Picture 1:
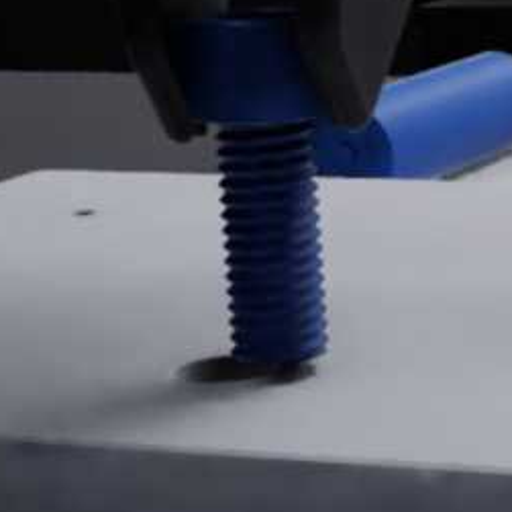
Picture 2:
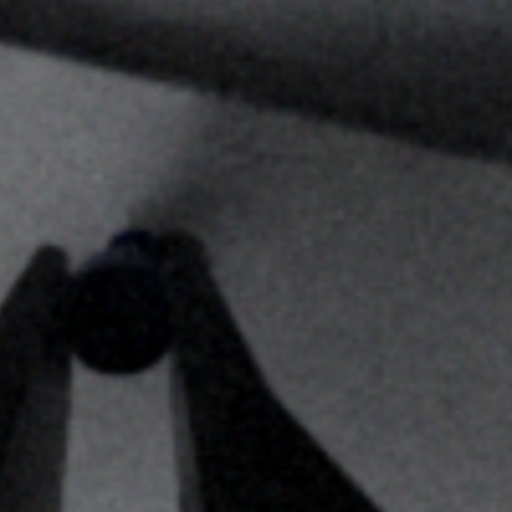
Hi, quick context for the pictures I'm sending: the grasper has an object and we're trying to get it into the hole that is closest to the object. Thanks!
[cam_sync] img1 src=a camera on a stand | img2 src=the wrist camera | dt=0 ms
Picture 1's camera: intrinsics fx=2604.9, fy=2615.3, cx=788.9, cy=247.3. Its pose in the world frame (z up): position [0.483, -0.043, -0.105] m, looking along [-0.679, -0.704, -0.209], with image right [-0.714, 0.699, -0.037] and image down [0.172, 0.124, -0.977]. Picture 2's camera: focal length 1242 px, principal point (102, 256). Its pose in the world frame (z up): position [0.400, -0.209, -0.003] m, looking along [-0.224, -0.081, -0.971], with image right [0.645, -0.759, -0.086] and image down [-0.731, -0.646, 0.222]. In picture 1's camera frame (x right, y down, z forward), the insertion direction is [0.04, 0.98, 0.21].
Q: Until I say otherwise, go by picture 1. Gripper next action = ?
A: Shift the object 4.5 mm left and 2.9 mm away from the camera. Then guide it straight in.
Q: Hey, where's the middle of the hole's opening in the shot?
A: (226, 367)
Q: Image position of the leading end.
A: (280, 353)
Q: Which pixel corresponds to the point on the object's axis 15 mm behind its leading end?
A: (268, 176)
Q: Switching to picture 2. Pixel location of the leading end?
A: (135, 258)
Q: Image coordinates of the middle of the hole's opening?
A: (176, 266)
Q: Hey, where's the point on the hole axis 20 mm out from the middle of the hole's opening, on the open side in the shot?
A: (171, 307)
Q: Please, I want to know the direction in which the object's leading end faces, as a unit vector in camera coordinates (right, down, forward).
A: [0.09, -0.23, 0.97]
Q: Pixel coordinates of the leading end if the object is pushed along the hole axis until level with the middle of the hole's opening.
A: (136, 255)
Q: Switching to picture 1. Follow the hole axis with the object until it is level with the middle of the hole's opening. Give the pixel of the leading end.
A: (281, 371)
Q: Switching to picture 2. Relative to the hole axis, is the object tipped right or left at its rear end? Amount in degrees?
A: 0°
